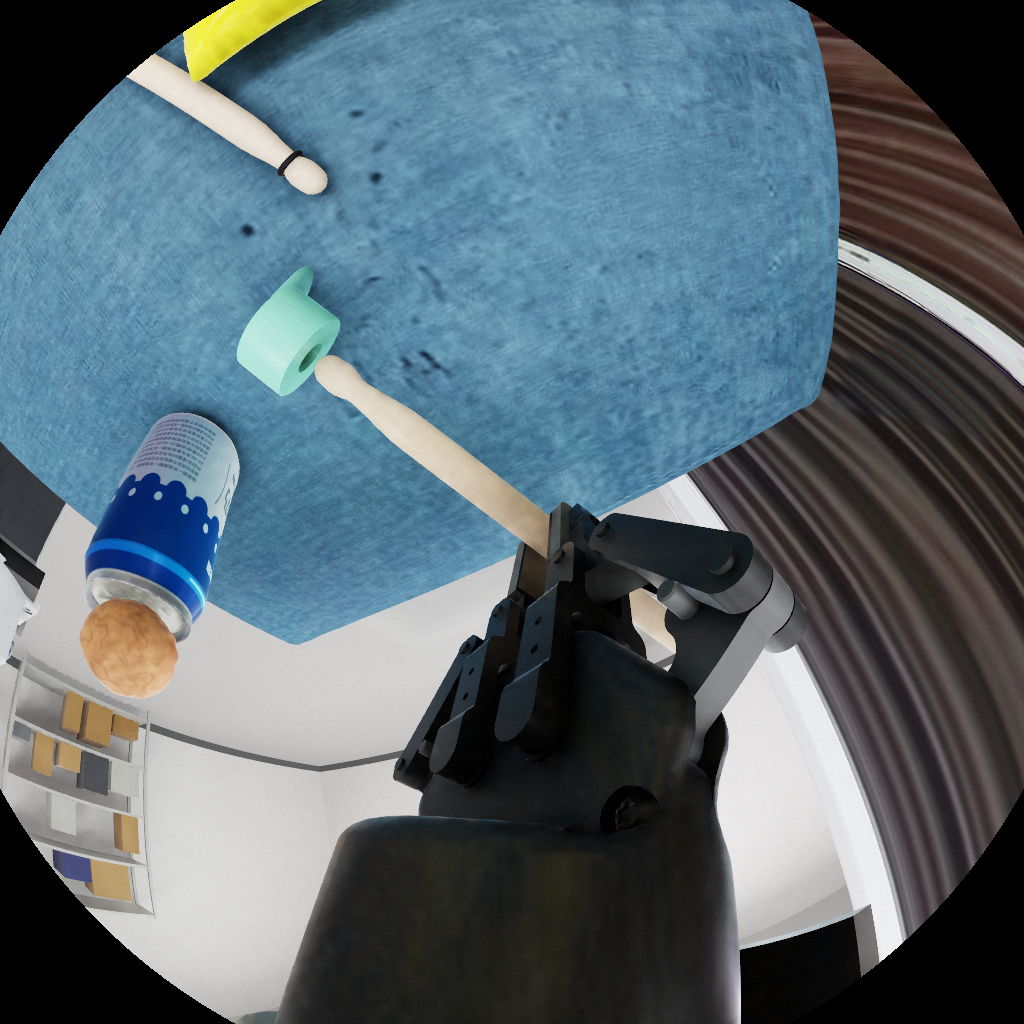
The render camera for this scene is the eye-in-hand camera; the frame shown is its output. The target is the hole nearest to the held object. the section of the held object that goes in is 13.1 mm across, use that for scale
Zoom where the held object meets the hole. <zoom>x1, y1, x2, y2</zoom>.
<zoom>270, 310, 410, 450</zoom>
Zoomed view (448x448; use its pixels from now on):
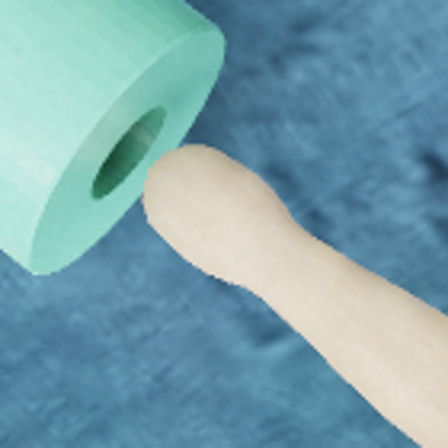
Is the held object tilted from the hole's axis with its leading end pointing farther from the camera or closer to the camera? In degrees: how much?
farther, 8°
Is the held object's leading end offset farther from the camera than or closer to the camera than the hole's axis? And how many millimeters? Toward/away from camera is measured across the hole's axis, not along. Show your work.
Leading end at [156, 167], hole at [128, 153]
Gap along the axis ≈ 3.7 mm
Pushed straight in, it lands at [134, 150]
Its miss has a component of 3.2 px farther from the camera
Scale that way ≈ 2.11 px/mm
Offset = 3.2 / 2.11 = 1.5 mm
Answer: farther, 1.5 mm
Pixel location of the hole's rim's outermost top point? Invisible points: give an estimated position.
[165, 106]
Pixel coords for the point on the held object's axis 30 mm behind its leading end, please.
[336, 305]
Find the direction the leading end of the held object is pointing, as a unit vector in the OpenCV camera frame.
[-0.78, -0.60, -0.20]
